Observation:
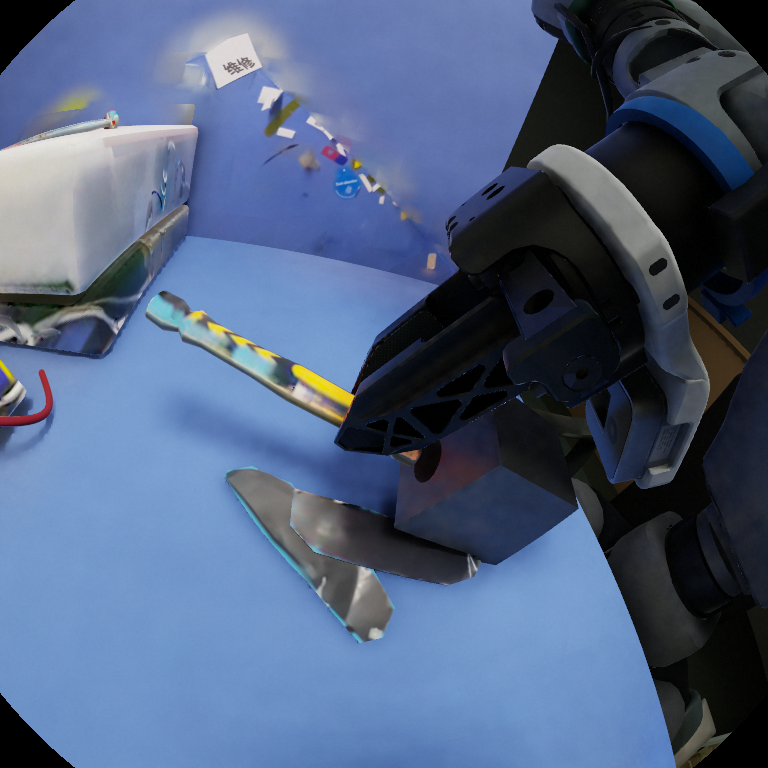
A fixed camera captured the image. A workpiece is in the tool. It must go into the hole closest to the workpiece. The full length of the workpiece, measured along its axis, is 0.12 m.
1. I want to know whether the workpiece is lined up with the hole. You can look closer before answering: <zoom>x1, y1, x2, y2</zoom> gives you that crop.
<zoom>190, 290, 480, 580</zoom>
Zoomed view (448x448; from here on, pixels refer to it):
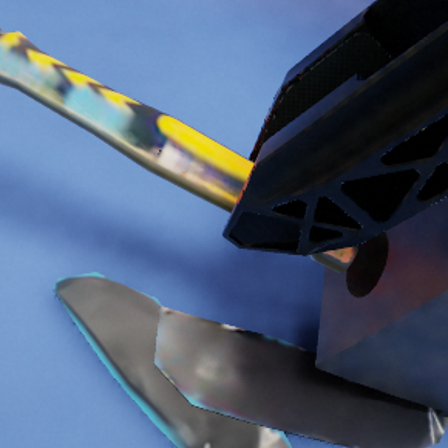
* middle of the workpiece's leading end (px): (347, 242)
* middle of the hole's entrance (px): (366, 261)
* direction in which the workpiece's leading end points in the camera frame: [0.84, 0.48, 0.26]
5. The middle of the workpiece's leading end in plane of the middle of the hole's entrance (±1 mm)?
no
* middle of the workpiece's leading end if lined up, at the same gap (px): (341, 248)
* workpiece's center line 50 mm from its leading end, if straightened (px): (178, 150)
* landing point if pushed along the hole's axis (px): (373, 256)
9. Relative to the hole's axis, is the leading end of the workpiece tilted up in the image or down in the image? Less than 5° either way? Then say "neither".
neither
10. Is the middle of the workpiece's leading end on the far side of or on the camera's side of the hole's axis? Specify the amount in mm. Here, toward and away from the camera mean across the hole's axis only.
camera's side, 1.8 mm
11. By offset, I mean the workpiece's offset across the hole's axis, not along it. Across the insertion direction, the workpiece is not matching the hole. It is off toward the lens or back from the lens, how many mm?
Toward the lens, 1.8 mm.
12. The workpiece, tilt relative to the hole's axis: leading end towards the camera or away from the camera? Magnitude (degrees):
towards, 2°
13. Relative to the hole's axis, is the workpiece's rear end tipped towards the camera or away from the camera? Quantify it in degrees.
away, 2°
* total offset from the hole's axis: 2.8 mm
